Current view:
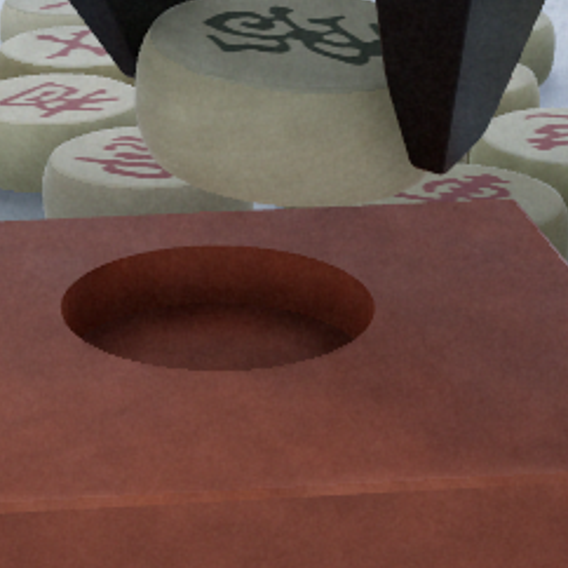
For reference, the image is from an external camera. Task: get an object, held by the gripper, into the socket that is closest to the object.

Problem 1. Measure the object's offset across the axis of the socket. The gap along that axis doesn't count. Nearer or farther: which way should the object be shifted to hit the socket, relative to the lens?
Nearer
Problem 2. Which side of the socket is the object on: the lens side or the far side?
the far side
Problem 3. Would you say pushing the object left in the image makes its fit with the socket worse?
No
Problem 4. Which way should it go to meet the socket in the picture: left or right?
Left
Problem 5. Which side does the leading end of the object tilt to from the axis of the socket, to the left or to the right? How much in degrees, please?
Left, 3°
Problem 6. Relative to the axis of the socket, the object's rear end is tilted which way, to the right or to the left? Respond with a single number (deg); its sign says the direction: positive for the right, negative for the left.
3
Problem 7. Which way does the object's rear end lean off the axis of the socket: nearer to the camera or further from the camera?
Nearer
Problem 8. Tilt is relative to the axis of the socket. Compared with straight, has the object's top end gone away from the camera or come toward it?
Toward
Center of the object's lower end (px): [289, 144]
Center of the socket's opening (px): [217, 302]
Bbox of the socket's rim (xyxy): [61, 245, 375, 370]
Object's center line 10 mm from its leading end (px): [296, 64]
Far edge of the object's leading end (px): [288, 88]
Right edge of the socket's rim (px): [374, 304]
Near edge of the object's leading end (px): [291, 209]
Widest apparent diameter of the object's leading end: 302 px
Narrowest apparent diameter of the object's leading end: 120 px
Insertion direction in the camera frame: [0.02, 0.92, 0.40]
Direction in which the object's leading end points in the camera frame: [-0.03, 0.88, 0.48]
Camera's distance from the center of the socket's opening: 20.3 cm
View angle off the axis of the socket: 66°
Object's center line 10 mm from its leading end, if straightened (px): [291, 61]
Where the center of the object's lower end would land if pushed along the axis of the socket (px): [286, 288]
